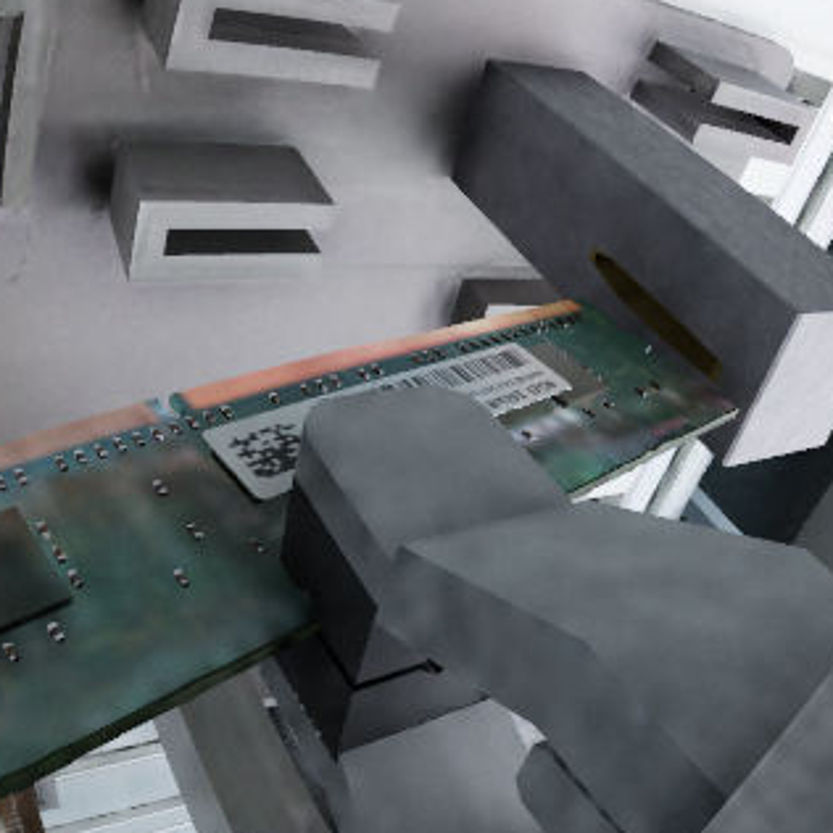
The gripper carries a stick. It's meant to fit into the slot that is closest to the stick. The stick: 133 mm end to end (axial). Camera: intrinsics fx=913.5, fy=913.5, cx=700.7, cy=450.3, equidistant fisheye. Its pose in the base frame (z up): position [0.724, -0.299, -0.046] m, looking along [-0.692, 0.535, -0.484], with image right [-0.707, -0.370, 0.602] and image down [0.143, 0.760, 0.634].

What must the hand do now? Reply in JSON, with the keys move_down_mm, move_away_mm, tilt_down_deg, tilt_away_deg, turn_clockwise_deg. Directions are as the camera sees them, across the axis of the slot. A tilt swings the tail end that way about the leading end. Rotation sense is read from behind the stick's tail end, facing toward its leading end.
{"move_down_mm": -6.8, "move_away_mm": 6.8, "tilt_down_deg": -7, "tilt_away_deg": 16, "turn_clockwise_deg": 0}
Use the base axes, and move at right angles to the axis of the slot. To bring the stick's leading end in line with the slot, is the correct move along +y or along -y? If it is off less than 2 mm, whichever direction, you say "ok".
ok
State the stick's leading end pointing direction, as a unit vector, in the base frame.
[-0.96, 0.07, -0.29]
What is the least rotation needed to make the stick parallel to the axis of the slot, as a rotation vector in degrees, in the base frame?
[0, 17, 4]
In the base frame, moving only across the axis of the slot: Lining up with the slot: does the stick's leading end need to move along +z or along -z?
-z
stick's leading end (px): (655, 354)
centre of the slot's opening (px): (650, 310)
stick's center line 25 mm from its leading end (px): (554, 388)
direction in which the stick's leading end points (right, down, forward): [0.48, -0.26, 0.84]
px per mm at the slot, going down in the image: 6.2
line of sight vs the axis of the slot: 48°
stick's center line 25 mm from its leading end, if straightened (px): (516, 368)
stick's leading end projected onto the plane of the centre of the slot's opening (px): (682, 351)
